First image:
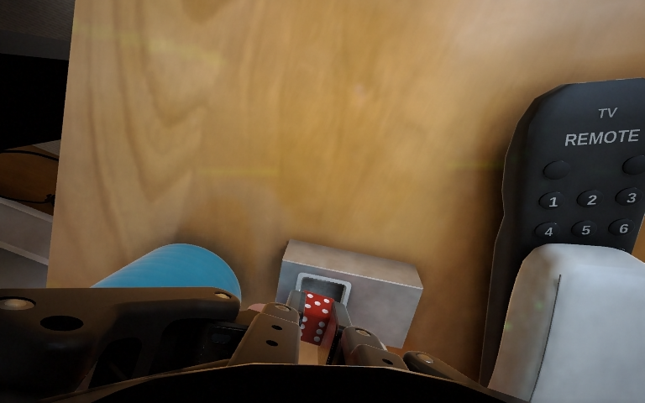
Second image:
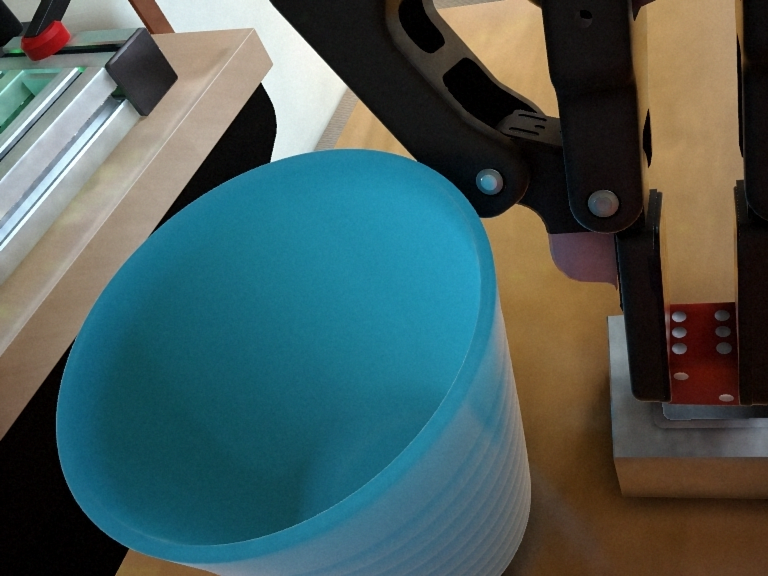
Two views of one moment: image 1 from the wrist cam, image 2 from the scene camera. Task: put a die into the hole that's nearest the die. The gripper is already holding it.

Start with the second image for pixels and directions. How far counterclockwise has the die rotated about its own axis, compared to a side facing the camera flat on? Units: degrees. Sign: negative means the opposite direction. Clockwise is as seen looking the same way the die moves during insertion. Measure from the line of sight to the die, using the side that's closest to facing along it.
-2
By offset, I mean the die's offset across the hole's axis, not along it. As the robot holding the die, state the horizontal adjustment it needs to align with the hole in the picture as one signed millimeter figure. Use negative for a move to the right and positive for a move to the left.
-2 mm
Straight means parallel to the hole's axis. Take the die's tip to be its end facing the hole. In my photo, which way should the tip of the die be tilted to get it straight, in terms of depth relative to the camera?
Away from the camera
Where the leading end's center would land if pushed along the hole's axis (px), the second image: (704, 383)
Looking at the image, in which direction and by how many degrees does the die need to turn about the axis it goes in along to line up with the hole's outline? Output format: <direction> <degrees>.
counterclockwise 5
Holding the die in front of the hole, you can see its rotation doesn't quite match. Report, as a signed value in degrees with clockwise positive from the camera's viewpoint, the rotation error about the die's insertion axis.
+5 degrees
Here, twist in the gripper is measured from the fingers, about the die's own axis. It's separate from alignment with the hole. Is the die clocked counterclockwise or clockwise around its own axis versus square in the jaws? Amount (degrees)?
1° counterclockwise
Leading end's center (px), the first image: (314, 307)
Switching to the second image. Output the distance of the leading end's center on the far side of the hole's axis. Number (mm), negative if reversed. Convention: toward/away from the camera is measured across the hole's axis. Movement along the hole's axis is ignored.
-3
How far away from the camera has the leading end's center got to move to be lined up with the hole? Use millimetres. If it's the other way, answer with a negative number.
+3
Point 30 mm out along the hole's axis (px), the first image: (314, 348)
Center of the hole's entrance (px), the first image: (320, 299)
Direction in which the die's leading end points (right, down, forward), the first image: [0.09, -0.27, 0.96]
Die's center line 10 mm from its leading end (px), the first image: (312, 321)
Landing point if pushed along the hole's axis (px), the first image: (315, 302)
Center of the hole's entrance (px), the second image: (712, 373)
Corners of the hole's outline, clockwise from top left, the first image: (302, 275), (347, 285), (338, 321), (294, 312)
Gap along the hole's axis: 3 mm
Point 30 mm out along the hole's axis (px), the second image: (713, 290)
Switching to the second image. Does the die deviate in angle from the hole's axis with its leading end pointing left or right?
Right
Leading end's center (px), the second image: (704, 375)
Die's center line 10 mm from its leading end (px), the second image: (702, 347)
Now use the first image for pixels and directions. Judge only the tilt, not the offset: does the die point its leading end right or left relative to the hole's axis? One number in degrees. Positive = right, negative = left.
+1
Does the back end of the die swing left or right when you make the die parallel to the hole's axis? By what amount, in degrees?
1° right
